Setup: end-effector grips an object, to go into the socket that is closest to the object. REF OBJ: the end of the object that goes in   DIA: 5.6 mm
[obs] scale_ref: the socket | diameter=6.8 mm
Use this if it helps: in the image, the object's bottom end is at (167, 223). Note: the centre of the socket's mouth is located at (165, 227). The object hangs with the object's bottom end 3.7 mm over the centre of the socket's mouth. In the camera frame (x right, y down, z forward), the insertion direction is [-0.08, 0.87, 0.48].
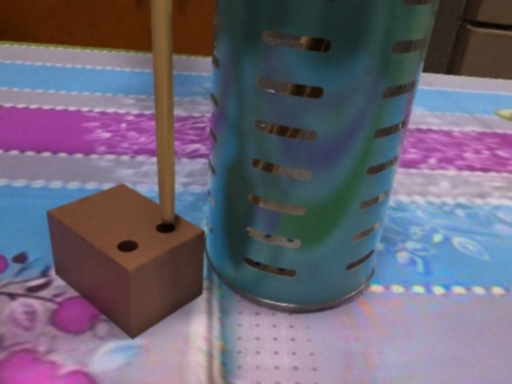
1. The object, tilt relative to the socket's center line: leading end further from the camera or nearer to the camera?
Nearer
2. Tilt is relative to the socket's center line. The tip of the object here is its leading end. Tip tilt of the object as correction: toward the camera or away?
As correction, the tip should be tilted 13° away from the camera.
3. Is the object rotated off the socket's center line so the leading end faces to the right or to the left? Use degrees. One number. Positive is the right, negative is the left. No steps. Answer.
+1
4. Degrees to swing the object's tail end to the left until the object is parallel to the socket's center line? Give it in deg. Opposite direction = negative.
-1
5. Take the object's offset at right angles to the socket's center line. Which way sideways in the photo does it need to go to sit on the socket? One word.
left
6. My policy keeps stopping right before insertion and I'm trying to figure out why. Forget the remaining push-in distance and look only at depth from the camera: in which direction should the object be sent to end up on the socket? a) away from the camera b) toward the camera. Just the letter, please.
a
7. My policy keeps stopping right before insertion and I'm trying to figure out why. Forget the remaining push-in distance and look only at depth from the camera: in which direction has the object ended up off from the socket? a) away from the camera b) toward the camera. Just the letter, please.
b
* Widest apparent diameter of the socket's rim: 20 px
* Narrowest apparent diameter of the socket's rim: 11 px
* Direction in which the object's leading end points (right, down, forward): [-0.02, 0.96, 0.27]
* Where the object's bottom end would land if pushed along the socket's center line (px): (167, 232)
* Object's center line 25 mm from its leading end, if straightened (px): (167, 156)
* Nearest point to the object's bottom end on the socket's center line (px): (165, 218)
